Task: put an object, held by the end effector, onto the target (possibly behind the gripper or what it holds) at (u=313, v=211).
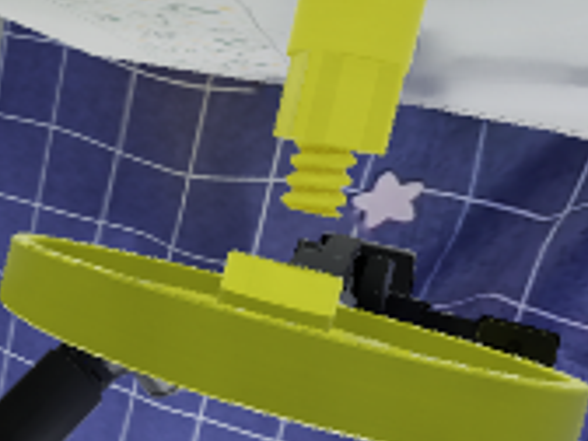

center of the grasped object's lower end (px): (285, 264)
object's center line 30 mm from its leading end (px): (265, 344)
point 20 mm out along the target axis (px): (300, 265)
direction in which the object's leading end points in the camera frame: [0.24, -0.97, -0.03]
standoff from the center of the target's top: 20.3 mm
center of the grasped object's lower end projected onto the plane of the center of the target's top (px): (298, 208)
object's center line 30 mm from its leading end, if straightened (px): (267, 343)
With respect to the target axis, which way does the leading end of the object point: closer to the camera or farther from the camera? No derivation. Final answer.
farther
